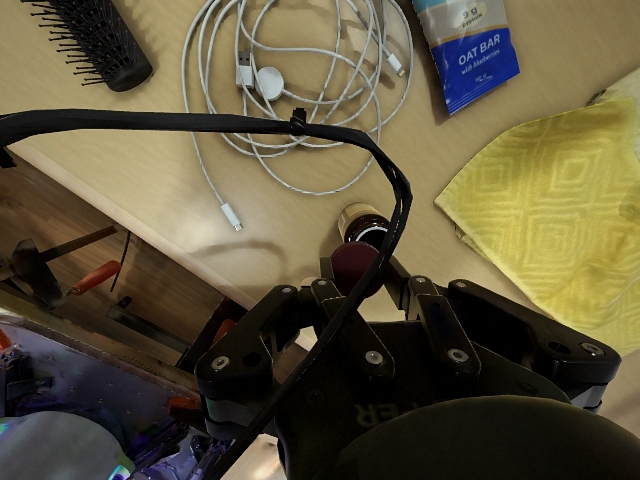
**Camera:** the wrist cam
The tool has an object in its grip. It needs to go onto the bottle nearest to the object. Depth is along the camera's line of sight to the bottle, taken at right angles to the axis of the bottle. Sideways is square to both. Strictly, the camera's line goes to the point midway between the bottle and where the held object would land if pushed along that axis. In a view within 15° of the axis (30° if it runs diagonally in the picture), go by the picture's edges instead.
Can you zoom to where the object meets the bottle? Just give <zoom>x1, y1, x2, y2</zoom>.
<zoom>250, 190, 420, 360</zoom>
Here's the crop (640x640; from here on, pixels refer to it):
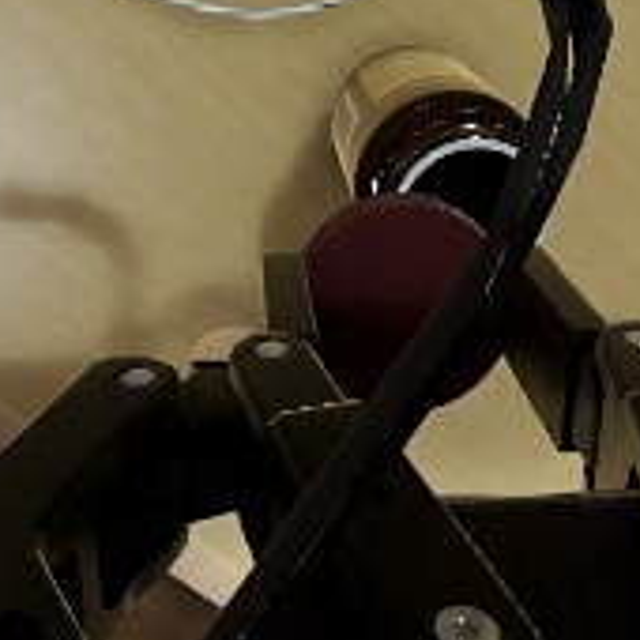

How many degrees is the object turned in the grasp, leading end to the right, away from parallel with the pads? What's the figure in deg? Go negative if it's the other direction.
0

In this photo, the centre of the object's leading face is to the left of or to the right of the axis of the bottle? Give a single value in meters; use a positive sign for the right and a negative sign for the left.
-0.0210

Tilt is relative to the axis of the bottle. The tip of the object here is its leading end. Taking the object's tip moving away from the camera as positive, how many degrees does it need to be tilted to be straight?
-6°

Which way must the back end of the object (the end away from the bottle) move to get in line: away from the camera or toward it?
Away from the camera

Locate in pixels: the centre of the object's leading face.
[396, 295]

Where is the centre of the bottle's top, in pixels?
[472, 217]

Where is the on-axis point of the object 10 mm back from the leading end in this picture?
[406, 312]

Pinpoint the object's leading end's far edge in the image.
[442, 381]

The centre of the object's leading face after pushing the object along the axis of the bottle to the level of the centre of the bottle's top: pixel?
[378, 245]
